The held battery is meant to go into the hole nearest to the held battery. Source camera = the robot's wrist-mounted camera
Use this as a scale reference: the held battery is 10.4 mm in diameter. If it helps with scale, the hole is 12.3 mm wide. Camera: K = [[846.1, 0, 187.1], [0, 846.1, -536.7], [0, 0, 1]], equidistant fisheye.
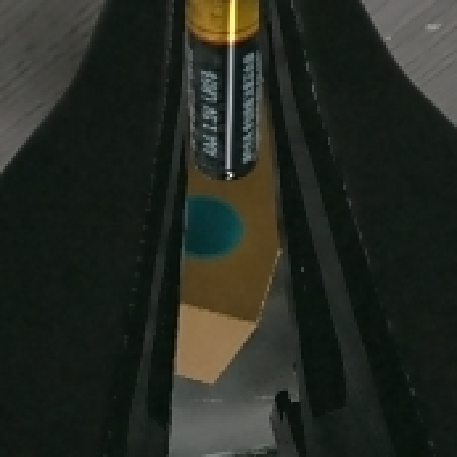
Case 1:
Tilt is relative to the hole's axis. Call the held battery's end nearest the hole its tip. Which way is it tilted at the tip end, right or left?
right
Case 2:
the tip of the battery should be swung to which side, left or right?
left
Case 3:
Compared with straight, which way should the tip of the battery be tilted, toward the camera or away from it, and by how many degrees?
Away from the camera, 4°
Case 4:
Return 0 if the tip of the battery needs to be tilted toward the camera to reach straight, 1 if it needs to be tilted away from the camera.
1
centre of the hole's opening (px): (203, 226)
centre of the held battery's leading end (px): (225, 159)
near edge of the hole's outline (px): (192, 252)
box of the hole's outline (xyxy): [168, 199, 237, 254]
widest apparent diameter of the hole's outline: 69 px
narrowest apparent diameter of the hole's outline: 55 px
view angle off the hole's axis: 27 degrees
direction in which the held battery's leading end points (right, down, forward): [0.03, 0.99, 0.10]
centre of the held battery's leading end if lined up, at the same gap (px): (230, 158)
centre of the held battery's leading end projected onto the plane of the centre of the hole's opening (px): (198, 226)
